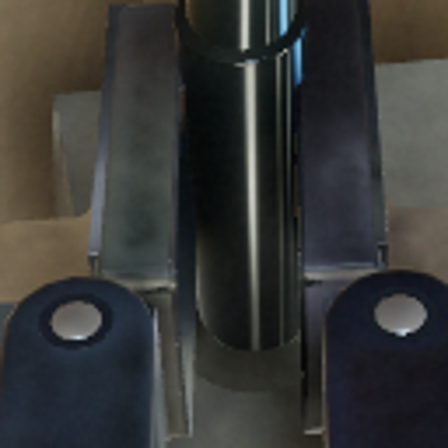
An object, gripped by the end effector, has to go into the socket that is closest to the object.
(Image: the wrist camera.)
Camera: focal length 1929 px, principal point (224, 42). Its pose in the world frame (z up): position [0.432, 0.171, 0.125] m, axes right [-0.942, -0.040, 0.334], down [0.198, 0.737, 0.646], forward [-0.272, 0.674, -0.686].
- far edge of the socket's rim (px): (254, 270)

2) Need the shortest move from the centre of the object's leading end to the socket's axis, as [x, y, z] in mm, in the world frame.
[0.5, 0.0, 0.3]
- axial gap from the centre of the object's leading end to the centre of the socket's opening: 3.4 mm

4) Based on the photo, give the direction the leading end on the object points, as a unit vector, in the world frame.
[-0.10, 0.99, -0.05]

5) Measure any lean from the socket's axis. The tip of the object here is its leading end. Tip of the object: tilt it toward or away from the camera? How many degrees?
Toward, 5°

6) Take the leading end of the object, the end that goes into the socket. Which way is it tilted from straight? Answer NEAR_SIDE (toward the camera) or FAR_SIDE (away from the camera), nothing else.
FAR_SIDE
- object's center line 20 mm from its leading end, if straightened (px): (265, 174)
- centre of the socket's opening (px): (250, 329)

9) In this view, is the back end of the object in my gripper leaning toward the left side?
Yes

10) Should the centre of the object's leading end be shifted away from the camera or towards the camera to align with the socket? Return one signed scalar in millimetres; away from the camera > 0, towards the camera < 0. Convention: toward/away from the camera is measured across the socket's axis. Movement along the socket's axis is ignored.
-0.5
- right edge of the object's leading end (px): (312, 307)
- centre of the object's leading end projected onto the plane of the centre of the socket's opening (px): (253, 326)
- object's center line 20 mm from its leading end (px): (249, 186)
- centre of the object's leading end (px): (255, 305)
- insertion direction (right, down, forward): [-0.04, 0.74, 0.67]
